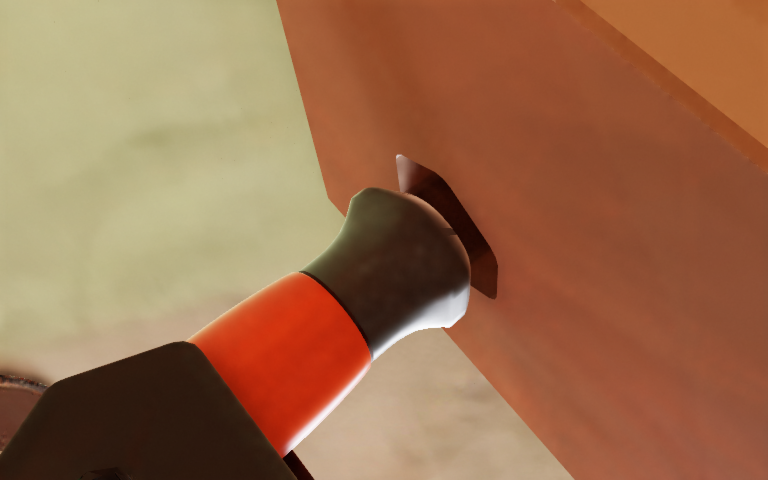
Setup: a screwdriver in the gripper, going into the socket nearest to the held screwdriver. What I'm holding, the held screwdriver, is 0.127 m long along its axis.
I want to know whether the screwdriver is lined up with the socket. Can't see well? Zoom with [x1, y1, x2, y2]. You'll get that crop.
[120, 10, 590, 480]
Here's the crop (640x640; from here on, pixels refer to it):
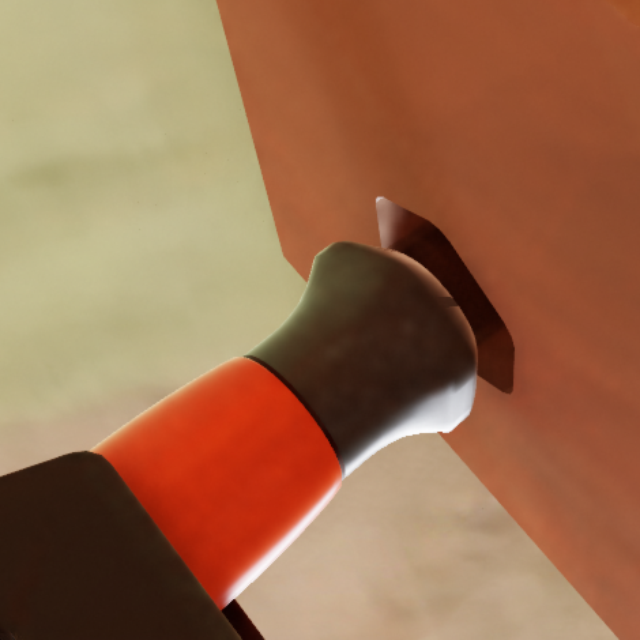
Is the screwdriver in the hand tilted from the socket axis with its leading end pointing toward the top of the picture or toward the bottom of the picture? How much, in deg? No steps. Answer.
4° up
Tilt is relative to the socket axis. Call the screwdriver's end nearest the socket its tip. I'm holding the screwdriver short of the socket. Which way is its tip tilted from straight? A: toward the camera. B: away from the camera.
B
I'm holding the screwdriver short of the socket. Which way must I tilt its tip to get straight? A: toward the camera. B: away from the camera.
A
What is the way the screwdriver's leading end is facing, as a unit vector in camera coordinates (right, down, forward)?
[0.73, -0.58, 0.36]
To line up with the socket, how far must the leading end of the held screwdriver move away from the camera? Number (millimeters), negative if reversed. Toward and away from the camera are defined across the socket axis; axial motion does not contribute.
-0.2
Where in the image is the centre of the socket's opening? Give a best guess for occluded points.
x=443, y=296
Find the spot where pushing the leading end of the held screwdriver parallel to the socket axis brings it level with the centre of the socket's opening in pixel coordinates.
x=443, y=297
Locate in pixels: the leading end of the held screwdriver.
x=426, y=308
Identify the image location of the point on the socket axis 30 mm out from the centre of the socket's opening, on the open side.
x=127, y=516
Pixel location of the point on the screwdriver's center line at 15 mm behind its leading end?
x=285, y=423
